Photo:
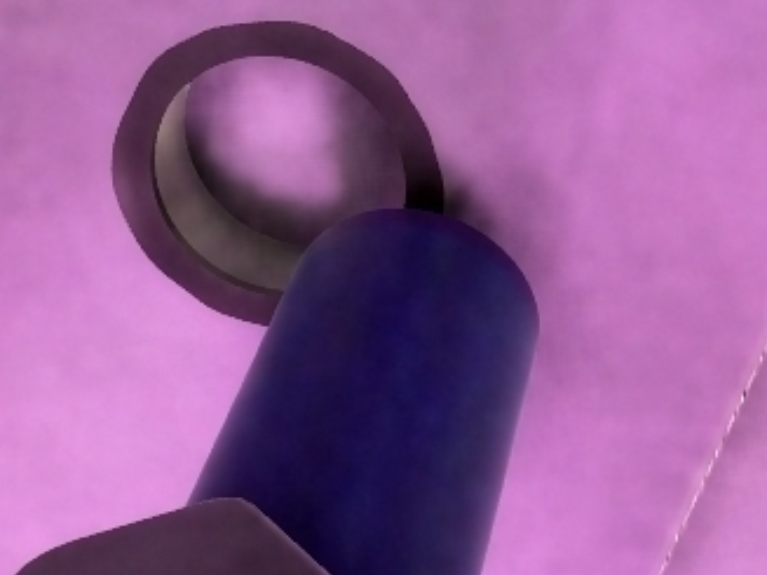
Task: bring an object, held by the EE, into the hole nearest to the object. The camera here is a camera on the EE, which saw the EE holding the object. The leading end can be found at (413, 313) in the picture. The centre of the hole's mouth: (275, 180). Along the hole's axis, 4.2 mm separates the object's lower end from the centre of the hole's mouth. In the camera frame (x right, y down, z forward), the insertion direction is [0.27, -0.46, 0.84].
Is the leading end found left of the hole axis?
no

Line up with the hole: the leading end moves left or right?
left

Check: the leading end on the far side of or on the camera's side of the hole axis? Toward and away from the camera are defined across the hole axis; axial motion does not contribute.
far side

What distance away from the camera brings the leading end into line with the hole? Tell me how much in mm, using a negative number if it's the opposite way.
-2

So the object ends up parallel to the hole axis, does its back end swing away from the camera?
no

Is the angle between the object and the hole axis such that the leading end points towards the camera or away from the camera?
towards

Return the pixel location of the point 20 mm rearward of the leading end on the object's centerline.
(342, 515)

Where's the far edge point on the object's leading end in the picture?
(368, 400)

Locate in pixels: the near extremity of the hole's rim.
(324, 68)

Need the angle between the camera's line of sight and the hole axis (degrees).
28°

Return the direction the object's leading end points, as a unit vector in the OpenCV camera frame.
[0.29, -0.55, 0.78]

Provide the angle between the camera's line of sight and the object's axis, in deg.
36°

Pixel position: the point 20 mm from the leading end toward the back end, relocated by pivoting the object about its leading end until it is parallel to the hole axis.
(350, 486)

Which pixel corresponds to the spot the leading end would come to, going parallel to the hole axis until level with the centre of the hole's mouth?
(424, 283)
